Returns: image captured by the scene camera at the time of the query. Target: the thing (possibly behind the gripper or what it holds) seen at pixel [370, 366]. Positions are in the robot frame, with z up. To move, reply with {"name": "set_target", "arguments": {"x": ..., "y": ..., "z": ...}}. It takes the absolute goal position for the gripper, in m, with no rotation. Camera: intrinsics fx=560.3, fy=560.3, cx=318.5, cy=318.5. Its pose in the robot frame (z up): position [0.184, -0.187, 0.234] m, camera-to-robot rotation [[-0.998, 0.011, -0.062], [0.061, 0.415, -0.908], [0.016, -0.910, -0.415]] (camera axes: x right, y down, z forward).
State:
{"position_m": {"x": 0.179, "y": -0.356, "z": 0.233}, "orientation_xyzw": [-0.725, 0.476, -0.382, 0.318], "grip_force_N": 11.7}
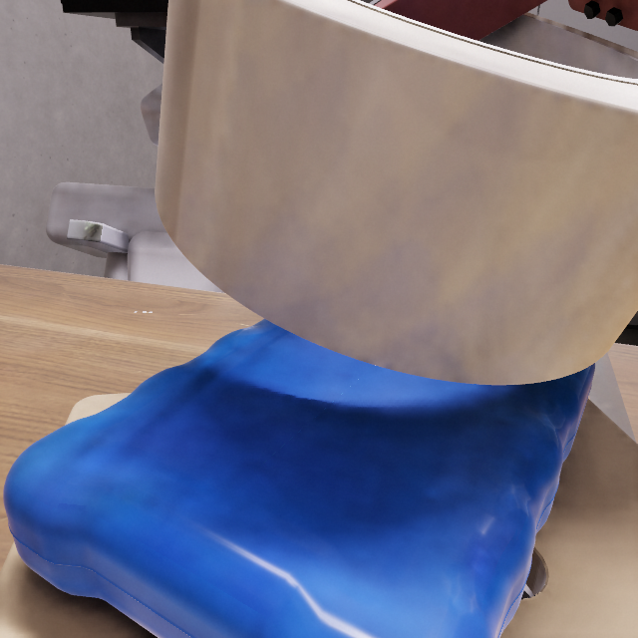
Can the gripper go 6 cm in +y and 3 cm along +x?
{"name": "set_target", "arguments": {"x": 0.209, "y": -0.296, "z": 0.233}}
